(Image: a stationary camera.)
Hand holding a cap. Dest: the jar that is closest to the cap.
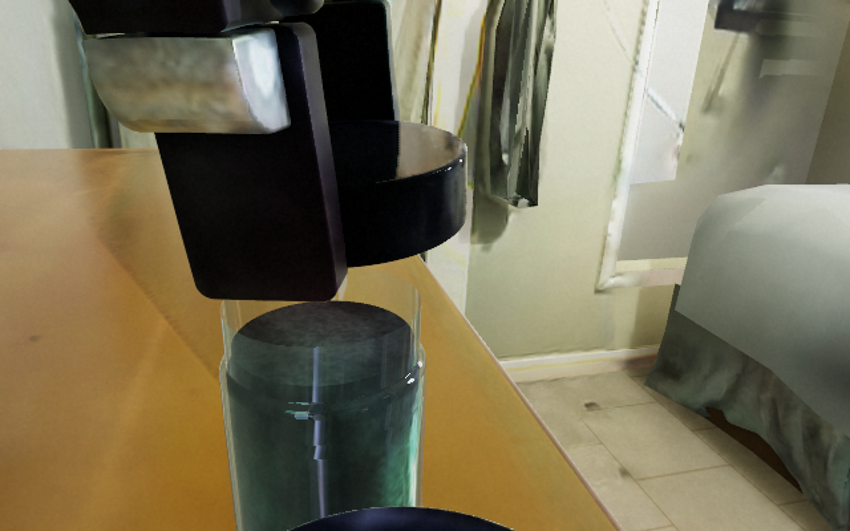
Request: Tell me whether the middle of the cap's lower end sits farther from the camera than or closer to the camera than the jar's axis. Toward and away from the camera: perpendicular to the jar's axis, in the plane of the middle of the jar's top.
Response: closer
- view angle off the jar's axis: 62°
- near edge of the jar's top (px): (324, 386)
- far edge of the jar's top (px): (325, 300)
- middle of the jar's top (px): (324, 337)

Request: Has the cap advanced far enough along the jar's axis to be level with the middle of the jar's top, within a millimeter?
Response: no
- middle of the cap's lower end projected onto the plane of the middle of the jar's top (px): (349, 339)
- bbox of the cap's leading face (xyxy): [223, 177, 466, 269]

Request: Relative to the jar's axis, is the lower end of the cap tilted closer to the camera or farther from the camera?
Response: farther

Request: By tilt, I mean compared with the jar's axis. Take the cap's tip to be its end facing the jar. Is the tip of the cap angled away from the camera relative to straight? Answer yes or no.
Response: yes
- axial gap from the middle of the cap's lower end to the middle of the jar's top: 26.2 mm
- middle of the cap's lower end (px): (347, 214)

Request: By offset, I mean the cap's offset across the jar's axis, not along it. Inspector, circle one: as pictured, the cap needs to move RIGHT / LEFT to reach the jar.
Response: Left

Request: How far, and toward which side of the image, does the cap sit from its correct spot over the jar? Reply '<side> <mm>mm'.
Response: right 5.0mm
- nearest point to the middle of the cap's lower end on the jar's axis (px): (320, 212)
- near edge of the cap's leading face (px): (353, 268)
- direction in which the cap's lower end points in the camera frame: [0.02, 0.89, 0.46]
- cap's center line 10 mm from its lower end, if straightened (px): (346, 161)
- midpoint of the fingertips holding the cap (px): (323, 231)
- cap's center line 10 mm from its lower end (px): (343, 163)

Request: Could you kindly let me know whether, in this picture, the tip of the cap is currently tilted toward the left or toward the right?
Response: The tip is tilted toward the right.

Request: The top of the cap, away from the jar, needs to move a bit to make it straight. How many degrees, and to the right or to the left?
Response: 4° to the right
